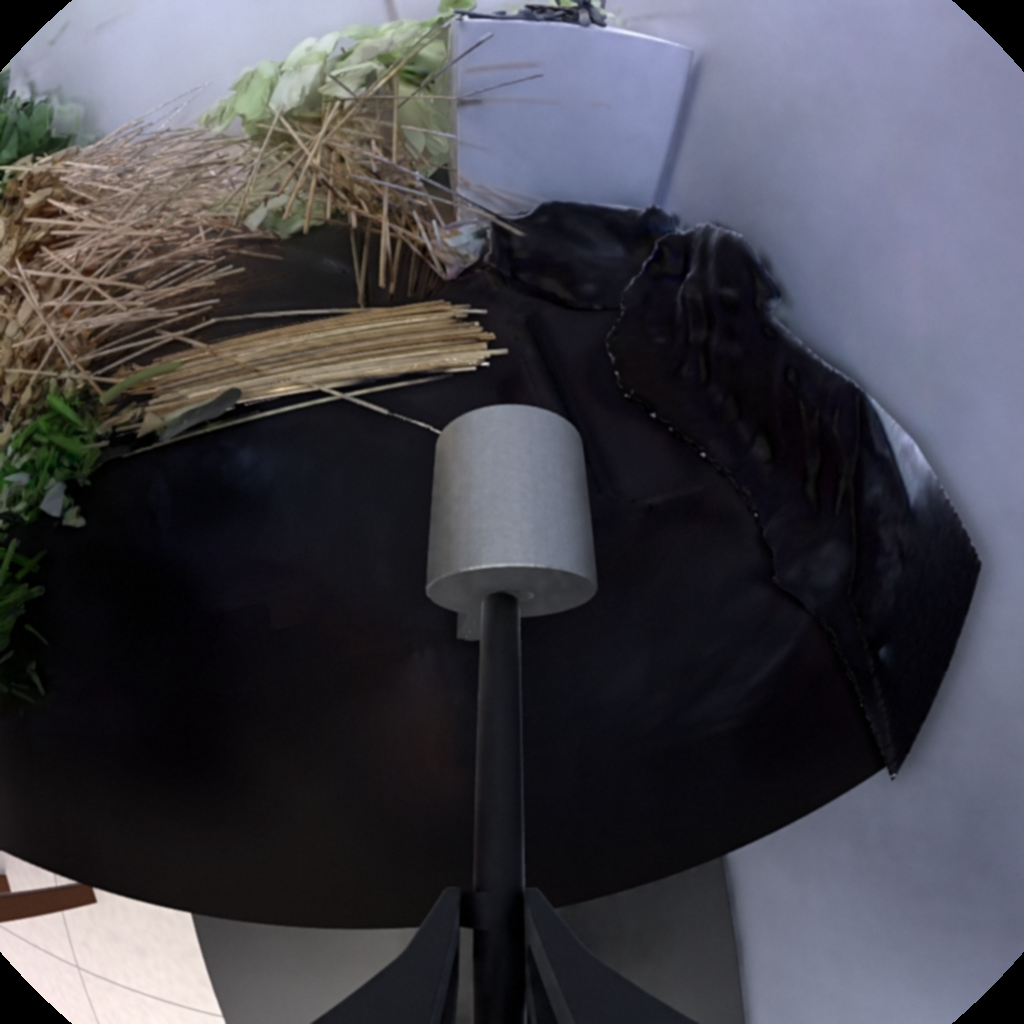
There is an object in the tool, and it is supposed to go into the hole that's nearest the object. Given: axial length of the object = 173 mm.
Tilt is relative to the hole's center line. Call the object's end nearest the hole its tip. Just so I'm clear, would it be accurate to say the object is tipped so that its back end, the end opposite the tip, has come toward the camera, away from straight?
Yes
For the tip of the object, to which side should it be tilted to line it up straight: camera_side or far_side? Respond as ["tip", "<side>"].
["tip", "camera_side"]
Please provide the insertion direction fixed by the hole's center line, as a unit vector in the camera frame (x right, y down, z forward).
[-0.02, -0.88, 0.47]
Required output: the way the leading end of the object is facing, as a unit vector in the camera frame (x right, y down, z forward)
[0.00, -0.68, 0.73]
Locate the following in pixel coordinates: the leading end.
(500, 603)
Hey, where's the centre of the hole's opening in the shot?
(512, 596)
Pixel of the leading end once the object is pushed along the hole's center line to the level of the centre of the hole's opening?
(500, 596)
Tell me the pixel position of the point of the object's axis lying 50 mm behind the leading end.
(498, 748)
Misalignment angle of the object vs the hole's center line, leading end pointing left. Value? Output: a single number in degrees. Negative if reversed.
-1
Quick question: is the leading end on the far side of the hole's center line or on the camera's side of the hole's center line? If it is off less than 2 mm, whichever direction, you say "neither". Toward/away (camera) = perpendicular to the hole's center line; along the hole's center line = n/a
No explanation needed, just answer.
neither
